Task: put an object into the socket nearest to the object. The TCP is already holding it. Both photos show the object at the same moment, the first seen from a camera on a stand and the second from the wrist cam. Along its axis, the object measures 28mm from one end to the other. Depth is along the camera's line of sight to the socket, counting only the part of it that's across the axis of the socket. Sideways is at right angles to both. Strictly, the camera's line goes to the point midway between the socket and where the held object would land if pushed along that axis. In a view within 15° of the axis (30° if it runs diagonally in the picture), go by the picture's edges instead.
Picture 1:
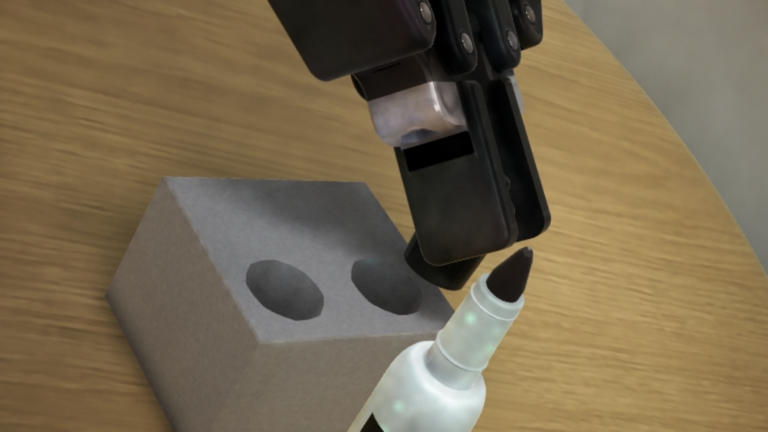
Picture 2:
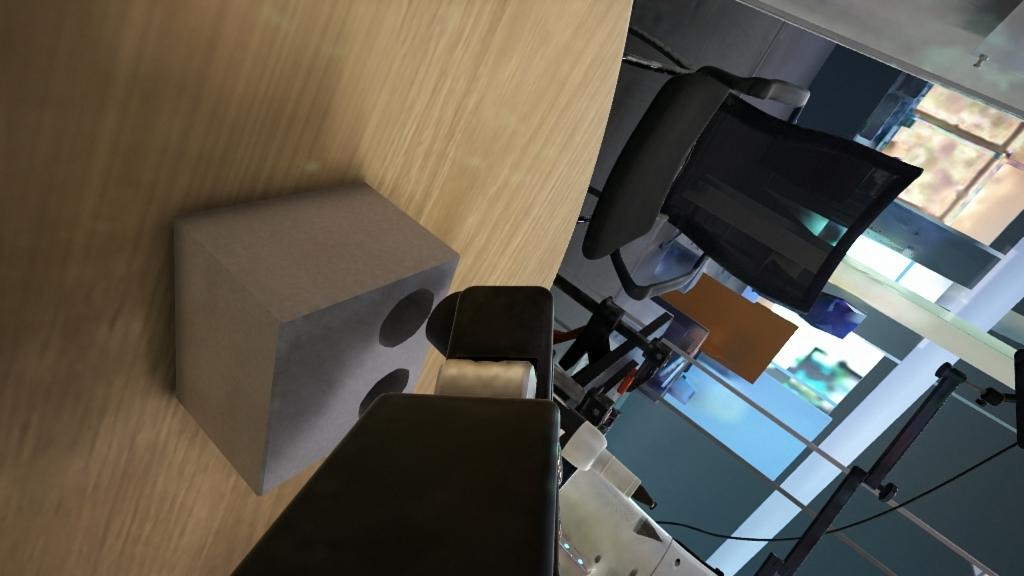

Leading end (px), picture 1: [432, 270]
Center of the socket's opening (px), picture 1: [387, 286]
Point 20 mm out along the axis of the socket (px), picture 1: [426, 224]
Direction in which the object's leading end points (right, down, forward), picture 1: [-0.48, 0.81, 0.35]
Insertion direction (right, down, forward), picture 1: [-0.44, 0.73, 0.51]
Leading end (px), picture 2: [449, 317]
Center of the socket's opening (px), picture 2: [407, 318]
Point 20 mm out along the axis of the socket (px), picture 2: [461, 365]
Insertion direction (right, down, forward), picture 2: [-0.75, -0.56, 0.35]
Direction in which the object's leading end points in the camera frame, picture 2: [-0.70, -0.49, 0.52]
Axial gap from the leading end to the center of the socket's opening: 9.5 mm
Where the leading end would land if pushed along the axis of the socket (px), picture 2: [424, 296]
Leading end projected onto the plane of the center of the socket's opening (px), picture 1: [414, 298]
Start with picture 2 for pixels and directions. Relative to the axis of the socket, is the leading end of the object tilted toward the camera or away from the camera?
Away
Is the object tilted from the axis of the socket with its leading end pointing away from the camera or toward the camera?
Away
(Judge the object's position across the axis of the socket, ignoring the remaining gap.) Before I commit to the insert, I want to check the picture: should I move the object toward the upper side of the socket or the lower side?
Move it toward the lower side in the picture.
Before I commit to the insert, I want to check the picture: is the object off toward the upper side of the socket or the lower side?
It's off toward the upper side in the picture.
